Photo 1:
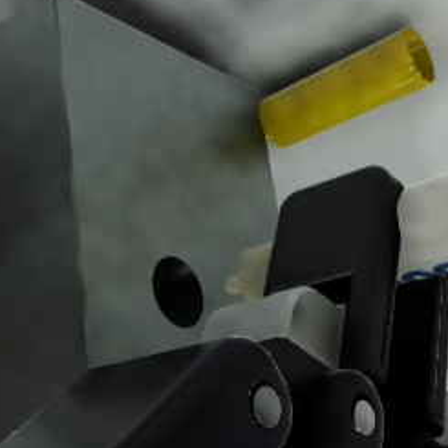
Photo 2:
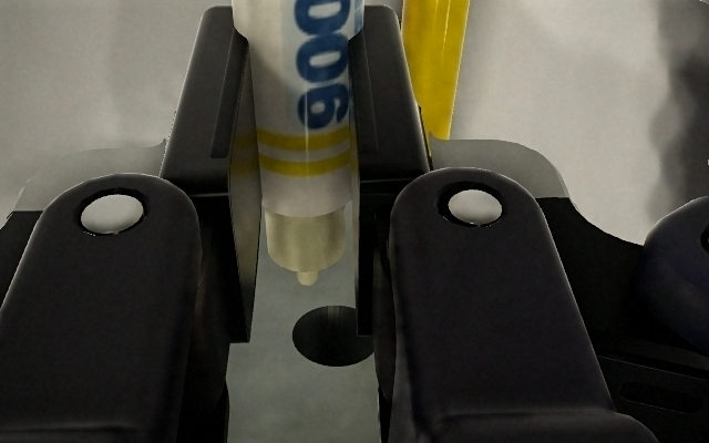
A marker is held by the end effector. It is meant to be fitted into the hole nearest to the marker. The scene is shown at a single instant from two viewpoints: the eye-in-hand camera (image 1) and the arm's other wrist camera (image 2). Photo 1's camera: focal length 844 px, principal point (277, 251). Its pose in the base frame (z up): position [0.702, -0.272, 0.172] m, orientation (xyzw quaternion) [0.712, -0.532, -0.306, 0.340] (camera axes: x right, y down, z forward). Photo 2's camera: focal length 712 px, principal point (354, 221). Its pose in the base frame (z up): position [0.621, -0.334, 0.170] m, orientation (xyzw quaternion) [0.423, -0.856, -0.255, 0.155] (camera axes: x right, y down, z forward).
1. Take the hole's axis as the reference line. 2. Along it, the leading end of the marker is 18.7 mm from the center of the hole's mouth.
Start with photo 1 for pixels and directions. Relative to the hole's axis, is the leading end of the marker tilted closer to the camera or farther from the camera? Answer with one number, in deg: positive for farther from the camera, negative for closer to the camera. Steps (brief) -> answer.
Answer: If it were straight, the marker would be seen about 54° from end-on
It's seen about 50° from end-on
Its rear end leans 54 - 50 = 4° closer to the camera, so its leading end points farther from the camera
Answer: 4
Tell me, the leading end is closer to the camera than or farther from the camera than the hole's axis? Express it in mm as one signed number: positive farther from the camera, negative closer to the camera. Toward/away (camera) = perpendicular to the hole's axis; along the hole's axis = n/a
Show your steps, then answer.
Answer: Photo 1: leading end at (226, 287), hole at (178, 292)
Photo 2: leading end at (307, 282), hole at (336, 334)
Let g be the gap along the axis, d the offset away from photo 1's camera, and s the offset downward in photo 1
s ≈ 2.5 mm
In photo 1 it looks 8.8 mm out along the axis: 0.78 g + 0.63 d - 0.01 s = 8.8
In photo 2 it looks -4.7 mm across the axis (right is positive): 0.7 d + 0.71 s = -4.7
Solving: g = 18.8 mm, d = -9.2 mm
Answer: -9.2
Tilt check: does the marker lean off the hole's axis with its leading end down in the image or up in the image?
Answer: Up
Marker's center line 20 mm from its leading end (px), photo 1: (309, 263)
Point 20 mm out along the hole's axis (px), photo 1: (252, 264)
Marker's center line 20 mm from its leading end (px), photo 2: (304, 179)
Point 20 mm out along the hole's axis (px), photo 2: (339, 245)
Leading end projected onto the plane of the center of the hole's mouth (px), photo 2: (307, 367)
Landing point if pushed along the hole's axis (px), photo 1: (156, 313)
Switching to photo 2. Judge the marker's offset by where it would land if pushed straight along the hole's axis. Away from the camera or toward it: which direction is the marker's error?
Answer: Toward the camera.
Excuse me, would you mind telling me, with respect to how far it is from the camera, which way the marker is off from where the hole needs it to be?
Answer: Too near the camera
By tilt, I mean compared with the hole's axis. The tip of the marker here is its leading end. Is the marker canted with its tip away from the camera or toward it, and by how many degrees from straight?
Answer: Tip away from the camera, 5°
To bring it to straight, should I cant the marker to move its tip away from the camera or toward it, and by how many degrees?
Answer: Tip toward the camera, 5°
